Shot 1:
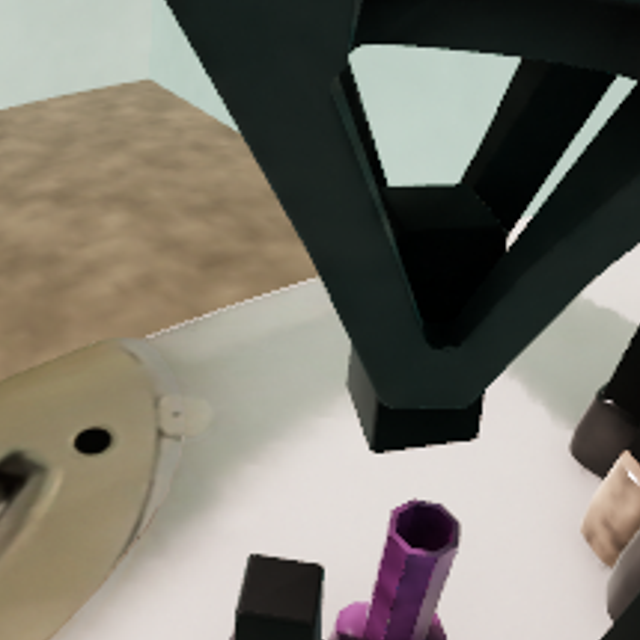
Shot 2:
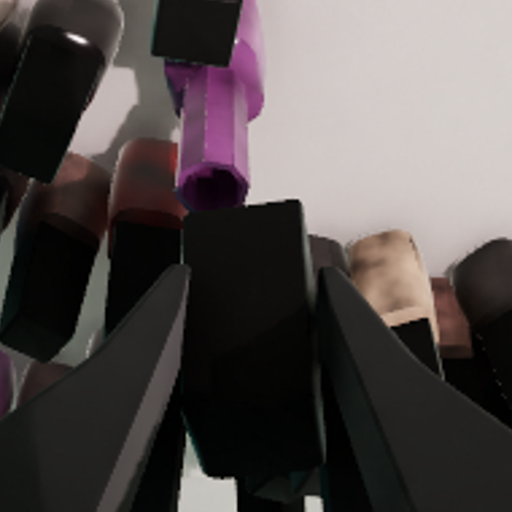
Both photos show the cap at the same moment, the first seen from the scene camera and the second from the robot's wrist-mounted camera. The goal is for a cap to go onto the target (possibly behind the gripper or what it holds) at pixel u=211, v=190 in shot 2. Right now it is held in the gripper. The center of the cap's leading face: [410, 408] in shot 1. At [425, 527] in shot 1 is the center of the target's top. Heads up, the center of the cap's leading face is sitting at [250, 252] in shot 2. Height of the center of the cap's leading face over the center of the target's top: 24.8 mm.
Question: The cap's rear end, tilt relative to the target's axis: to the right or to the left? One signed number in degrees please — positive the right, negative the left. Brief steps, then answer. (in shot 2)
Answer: Leading end at [250, 252]
30 mm back along its center line: [254, 387]
If it were straight, that would be at [256, 398]
The difference has a component of 2.2 px to the left
At about 7.37 px/mm, that's 2.2 / 7.37 = 0.3 mm
Its rear end leans asin(0.3 / 30) = 1° that way, so its leading end points to the right
Answer: -1
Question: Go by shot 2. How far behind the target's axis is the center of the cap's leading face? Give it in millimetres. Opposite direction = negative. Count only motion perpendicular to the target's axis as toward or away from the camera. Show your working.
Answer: Shot 2: leading end at [250, 252], target at [211, 190]
Shot 1: leading end at [410, 408], target at [425, 527]
Let g be the gap along the axis, d the offset away from shot 2's camera, and s the offset to the right in shot 2
s ≈ 7.0 mm
In shot 2 it looks 10.3 mm out along the axis: 0.63 g + 0.78 d - 0.03 s = 10.3
In shot 1 it looks -8.5 mm across the axis (right is positive): 0.94 d - 0.35 s = -8.5
Solving: g = 24.7 mm, d = -6.4 mm
Answer: -6.4
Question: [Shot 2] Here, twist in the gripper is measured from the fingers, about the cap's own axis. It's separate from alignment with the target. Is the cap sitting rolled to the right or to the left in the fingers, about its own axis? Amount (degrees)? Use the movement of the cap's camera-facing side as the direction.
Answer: 10° left
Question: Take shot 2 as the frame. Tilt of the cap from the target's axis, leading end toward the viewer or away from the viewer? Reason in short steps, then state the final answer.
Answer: Leading end at [250, 252]
30 mm back along its center line: [254, 387]
If it were straight, that would be at [256, 398]
The difference has a component of 10.1 px toward the viewer
At about 4.16 px/mm, that's 10.1 / 4.16 = 2.4 mm
Its rear end leans asin(2.4 / 30) = 5° that way, so its leading end points away from the viewer
Answer: away
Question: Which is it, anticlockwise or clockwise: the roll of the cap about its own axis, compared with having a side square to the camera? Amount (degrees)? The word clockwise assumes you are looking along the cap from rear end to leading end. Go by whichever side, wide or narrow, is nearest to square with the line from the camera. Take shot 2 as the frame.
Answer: 8° anticlockwise
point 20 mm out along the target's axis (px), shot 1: [446, 456]
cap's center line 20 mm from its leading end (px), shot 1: [423, 316]
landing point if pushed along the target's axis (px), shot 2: [246, 164]
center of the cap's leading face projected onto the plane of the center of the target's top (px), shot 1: [388, 500]
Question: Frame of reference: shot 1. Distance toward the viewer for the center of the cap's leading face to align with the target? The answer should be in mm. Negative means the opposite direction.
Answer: 4.6
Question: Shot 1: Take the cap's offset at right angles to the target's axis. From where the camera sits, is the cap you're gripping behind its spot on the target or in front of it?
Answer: Behind
